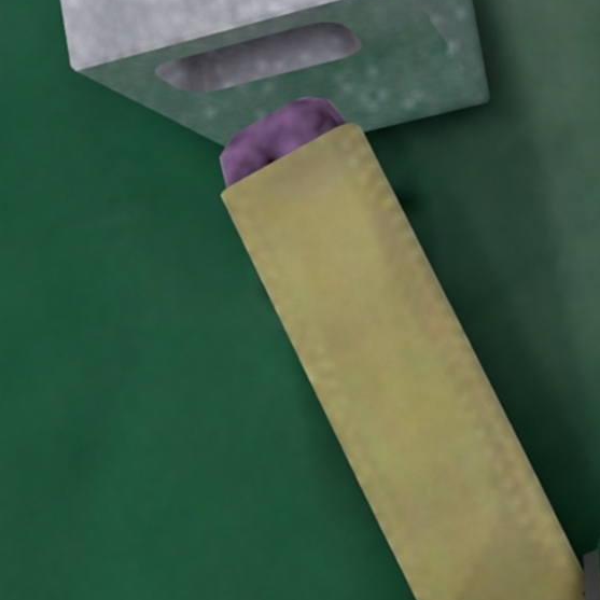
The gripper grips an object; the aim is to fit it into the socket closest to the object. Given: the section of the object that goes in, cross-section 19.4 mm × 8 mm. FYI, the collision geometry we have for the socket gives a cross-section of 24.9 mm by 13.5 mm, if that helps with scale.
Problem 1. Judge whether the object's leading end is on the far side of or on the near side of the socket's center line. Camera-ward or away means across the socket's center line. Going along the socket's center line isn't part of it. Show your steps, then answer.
Leading end at [270, 120], socket at [259, 59]
Gap along the axis ≈ 7.3 mm
Pushed straight in, it lands at [261, 64]
Its miss has a component of 4.9 px to the far side
Scale that way ≈ 2.82 px/mm
Offset = 4.9 / 2.82 = 1.7 mm
Answer: far side

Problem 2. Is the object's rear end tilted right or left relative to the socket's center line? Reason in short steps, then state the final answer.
Leading end at [270, 120]
50 mm back along its center line: [447, 479]
If it were straight, that would be at [337, 515]
The difference has a component of 114.7 px right
At about 8.16 px/mm, that's 114.7 / 8.16 = 14.1 mm
Its rear end leans asin(14.1 / 50) = 16° that way, so its leading end points left
Answer: right

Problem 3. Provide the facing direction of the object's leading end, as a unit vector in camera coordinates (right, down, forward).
[-0.44, -0.89, 0.06]

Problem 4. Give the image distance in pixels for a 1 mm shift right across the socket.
8.1

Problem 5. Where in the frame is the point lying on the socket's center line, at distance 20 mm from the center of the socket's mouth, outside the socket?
[285, 216]
